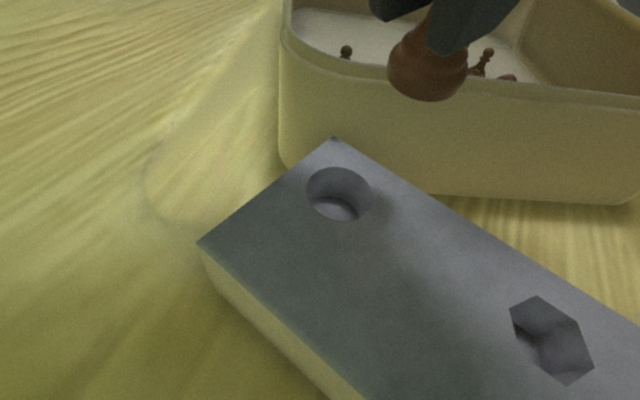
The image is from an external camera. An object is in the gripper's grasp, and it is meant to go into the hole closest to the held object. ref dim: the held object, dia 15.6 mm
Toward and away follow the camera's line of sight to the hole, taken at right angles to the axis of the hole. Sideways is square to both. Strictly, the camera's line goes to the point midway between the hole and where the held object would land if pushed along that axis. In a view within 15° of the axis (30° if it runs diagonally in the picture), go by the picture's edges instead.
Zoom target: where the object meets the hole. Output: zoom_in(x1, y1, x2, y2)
zoom_in(280, 0, 540, 260)
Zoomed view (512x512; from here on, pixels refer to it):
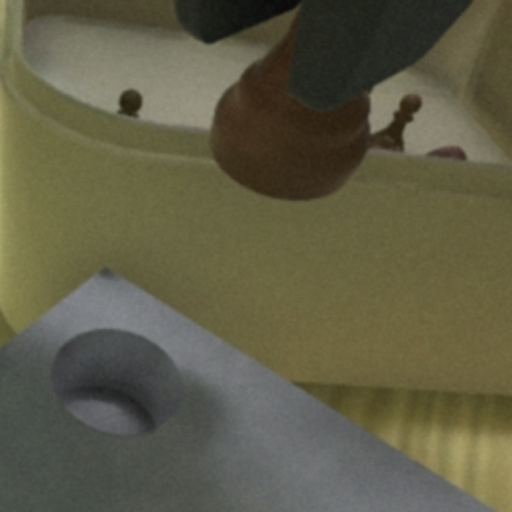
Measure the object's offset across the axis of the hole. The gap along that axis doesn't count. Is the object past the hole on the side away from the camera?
Yes
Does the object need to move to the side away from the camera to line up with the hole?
No
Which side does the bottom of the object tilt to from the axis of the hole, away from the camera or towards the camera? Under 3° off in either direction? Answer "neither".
Away
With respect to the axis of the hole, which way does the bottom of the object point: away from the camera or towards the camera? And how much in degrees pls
8° away
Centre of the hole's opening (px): (117, 377)
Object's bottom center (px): (279, 152)
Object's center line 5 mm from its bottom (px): (298, 108)
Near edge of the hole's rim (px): (95, 428)
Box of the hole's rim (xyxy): [51, 328, 183, 434]
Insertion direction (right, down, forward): [-0.14, 0.60, 0.79]
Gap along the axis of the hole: 34.6 mm
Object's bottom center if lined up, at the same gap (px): (184, 161)
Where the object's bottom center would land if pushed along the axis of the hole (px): (186, 362)
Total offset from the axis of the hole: 11.6 mm
